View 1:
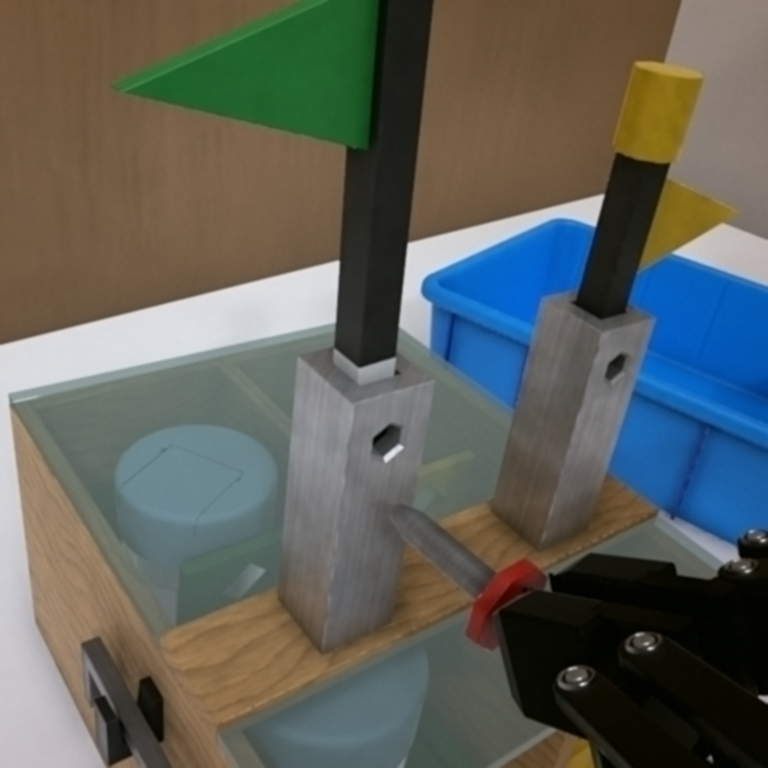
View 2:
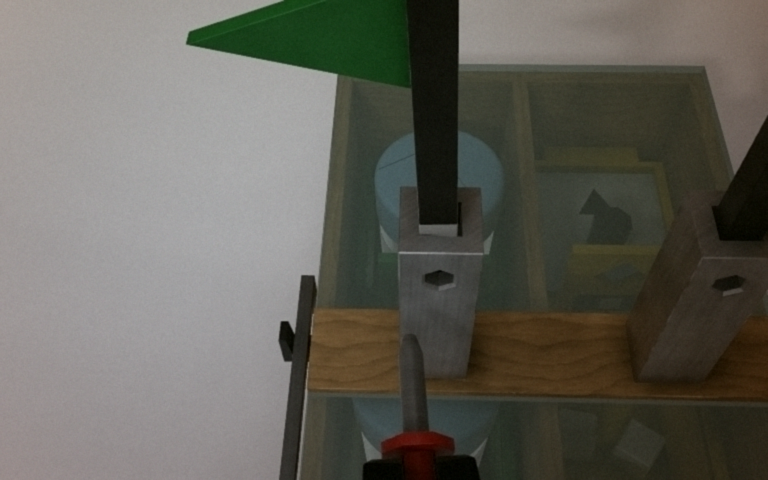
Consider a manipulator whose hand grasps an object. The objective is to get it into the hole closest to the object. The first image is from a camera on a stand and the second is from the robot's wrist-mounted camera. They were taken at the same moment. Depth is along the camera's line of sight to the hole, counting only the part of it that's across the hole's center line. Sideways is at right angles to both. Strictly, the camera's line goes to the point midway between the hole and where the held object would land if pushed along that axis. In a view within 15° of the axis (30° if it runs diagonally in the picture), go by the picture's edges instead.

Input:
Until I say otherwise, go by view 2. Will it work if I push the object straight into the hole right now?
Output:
No. Swing the object's back end 4.6° to the left, pivoting on its leading end. Move the object 7.2 mm to the right and 4.8 mm toward the viewer. Then slide it straight in.
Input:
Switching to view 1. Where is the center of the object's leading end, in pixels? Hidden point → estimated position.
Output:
(395, 509)
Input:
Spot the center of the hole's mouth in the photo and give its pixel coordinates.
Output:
(388, 442)
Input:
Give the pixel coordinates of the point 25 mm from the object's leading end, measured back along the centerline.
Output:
(492, 592)
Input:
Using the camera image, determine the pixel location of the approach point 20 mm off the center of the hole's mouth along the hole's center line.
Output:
(452, 499)
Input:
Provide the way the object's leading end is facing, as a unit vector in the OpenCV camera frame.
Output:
[-0.65, -0.47, 0.60]
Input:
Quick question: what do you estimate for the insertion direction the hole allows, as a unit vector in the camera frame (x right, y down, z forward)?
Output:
[-0.59, -0.48, 0.65]
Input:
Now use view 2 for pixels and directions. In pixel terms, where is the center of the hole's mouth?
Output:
(439, 280)
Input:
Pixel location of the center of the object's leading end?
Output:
(409, 336)
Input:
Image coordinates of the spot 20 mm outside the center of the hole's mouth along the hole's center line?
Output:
(439, 354)
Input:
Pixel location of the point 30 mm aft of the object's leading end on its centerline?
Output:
(417, 457)
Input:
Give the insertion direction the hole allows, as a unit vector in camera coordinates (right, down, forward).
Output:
[0.03, -0.82, 0.57]
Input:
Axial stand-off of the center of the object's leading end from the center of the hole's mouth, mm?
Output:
12.9 mm
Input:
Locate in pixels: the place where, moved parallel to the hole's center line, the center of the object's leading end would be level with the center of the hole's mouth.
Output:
(410, 290)
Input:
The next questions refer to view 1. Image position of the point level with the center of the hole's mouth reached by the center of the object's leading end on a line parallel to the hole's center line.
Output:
(356, 472)
